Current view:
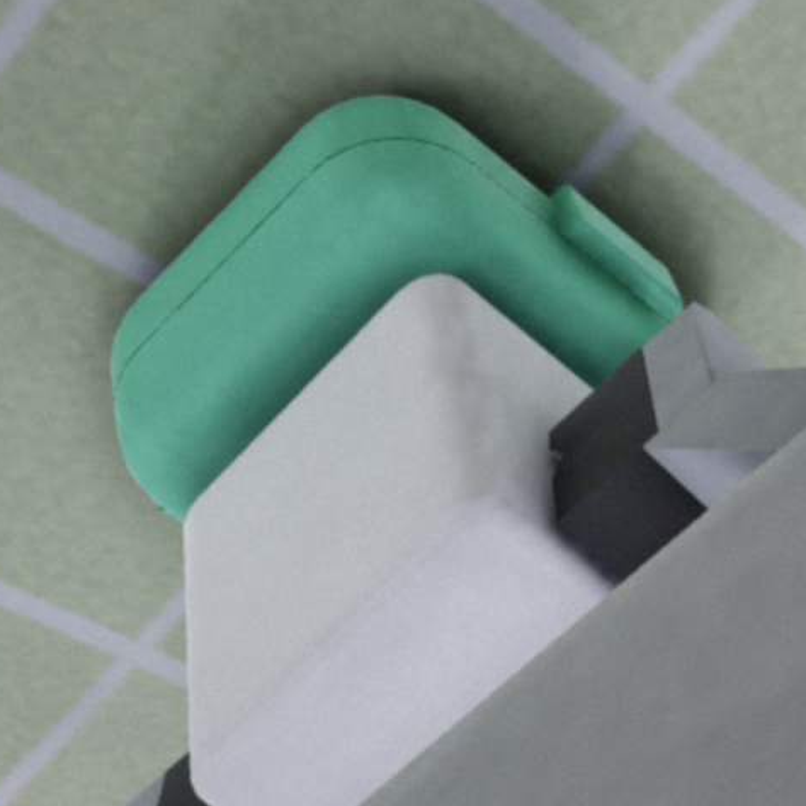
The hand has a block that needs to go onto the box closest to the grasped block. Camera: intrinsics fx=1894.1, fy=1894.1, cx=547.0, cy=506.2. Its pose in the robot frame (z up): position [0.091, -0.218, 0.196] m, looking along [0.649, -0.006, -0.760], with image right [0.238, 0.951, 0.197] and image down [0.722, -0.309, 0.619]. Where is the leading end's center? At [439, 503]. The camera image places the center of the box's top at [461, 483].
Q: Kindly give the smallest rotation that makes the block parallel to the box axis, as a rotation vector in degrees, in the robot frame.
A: [-2, 7, 0]

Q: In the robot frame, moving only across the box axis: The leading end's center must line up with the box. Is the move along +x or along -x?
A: +x

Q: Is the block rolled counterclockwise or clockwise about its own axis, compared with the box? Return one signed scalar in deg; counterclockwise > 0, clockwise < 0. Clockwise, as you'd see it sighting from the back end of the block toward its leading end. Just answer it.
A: 0

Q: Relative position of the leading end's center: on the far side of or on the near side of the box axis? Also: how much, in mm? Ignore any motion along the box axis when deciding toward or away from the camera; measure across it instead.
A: near side, 2.7 mm

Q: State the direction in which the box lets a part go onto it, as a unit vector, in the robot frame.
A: [0.00, 0.00, -1.00]

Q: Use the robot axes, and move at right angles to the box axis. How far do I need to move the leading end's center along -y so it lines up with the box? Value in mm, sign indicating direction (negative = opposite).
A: -2.0

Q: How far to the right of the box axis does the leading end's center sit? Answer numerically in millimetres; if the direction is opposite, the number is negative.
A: -2.2

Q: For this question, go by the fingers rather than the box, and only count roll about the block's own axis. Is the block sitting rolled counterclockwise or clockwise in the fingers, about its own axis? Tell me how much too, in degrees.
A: counterclockwise, 2°

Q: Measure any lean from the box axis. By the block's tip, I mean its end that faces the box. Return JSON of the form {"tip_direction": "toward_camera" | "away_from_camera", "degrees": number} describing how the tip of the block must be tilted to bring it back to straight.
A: {"tip_direction": "toward_camera", "degrees": 7}

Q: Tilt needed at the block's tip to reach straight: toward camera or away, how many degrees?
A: Toward, 7°

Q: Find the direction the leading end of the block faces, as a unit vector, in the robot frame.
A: [0.13, 0.03, -0.99]

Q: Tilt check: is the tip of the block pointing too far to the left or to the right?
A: right

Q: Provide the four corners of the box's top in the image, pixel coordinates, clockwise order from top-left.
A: [407, 196], [774, 481], [504, 712], [119, 486]

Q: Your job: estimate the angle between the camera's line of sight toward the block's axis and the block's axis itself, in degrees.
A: 32°

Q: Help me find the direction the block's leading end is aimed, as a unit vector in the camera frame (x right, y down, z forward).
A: [-0.13, -0.53, 0.84]

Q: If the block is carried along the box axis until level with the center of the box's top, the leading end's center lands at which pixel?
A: [430, 466]

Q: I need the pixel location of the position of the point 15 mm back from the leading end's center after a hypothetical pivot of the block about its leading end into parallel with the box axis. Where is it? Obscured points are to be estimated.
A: [468, 622]

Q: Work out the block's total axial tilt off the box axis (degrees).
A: 8°
